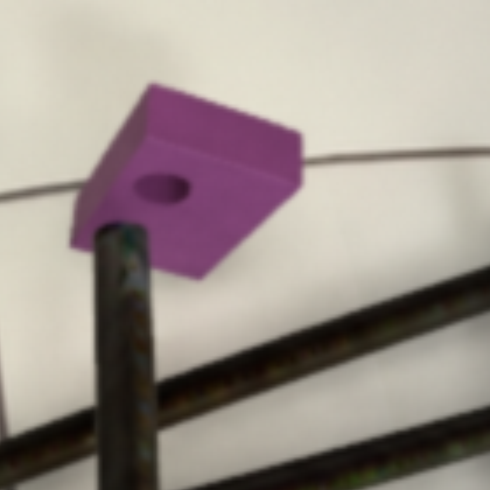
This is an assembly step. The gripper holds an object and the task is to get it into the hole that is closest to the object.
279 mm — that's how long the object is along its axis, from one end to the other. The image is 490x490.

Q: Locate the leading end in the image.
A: (121, 237)

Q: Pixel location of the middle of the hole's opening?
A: (163, 189)

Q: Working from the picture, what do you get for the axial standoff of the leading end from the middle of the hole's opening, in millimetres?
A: 17

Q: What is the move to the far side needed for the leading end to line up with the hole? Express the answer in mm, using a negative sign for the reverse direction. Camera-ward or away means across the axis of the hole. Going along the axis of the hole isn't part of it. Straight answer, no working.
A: -5

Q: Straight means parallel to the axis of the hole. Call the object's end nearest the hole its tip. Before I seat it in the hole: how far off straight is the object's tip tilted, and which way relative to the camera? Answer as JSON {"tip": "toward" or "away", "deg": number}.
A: {"tip": "away", "deg": 5}

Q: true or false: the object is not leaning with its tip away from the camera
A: false

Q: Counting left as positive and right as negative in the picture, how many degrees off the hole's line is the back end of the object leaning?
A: -6°
